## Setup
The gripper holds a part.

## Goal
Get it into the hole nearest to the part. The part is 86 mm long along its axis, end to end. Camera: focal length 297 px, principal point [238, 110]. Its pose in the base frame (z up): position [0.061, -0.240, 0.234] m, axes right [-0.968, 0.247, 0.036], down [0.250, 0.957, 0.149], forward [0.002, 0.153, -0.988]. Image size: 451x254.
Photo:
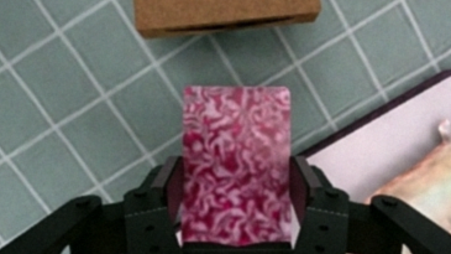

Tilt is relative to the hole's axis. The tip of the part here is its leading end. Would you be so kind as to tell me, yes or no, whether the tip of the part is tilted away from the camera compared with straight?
No

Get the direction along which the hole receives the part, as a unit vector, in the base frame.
[-0.14, -0.95, -0.27]

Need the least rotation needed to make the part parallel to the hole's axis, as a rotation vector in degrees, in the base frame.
[2, -2, 6]

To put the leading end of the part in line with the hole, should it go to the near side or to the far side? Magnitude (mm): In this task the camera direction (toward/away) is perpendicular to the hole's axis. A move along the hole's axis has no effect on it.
Near side, 21 mm

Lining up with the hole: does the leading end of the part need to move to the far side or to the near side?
Near side

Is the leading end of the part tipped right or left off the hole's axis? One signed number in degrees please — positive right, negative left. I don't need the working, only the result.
6

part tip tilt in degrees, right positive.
6

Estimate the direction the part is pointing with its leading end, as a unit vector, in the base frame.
[-0.25, -0.94, -0.23]

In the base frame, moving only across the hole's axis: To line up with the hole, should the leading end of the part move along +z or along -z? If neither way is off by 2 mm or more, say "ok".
+z

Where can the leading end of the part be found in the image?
[236, 86]

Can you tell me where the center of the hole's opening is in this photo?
[230, 26]

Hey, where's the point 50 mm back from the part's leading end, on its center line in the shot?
[236, 181]

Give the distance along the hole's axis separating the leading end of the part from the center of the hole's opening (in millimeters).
25 mm

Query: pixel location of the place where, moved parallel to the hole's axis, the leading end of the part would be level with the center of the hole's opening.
[231, 41]

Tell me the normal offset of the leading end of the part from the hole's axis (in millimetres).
21 mm
